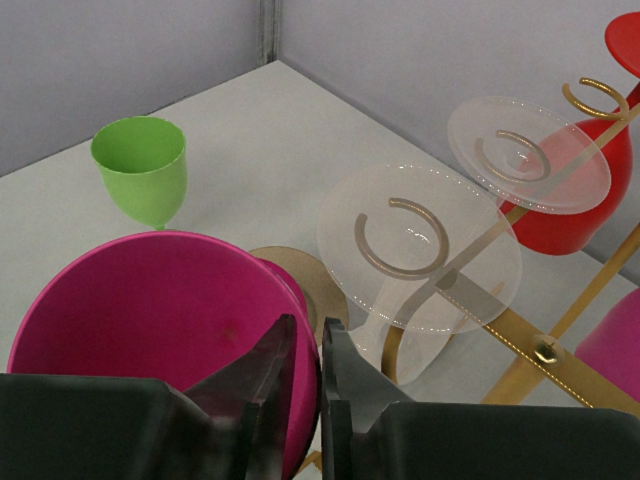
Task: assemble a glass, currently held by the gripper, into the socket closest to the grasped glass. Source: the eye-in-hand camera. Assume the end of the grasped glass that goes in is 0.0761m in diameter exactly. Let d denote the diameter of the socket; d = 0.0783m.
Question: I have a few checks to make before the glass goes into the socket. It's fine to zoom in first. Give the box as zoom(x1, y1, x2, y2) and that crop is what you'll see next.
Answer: zoom(120, 160, 390, 430)
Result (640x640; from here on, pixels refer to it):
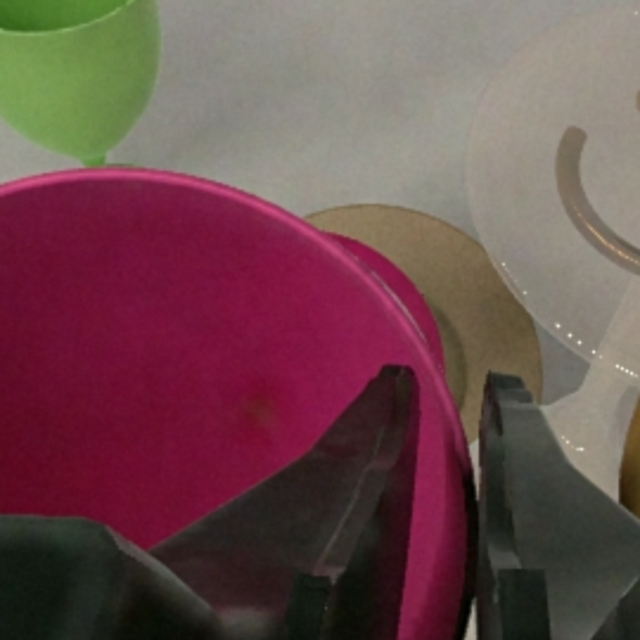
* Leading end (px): (299, 375)
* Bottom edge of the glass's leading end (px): (297, 523)
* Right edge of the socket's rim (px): (467, 378)
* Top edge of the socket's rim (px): (368, 278)
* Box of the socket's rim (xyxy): [268, 278, 467, 480]
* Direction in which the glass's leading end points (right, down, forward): [-0.02, 0.06, 1.00]
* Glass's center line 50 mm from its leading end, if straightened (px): (265, 393)
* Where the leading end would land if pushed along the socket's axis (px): (354, 346)
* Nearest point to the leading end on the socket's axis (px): (319, 424)

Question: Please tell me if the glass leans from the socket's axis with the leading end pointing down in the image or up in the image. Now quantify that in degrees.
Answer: Up, 2°

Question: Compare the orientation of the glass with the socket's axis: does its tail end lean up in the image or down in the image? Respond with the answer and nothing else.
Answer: Down

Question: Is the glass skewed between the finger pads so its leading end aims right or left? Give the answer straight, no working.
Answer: Left

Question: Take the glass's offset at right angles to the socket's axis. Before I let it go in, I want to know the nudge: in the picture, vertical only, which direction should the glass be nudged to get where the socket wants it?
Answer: Down

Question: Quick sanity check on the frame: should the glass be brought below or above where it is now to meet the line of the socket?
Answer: Below
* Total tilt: 2°
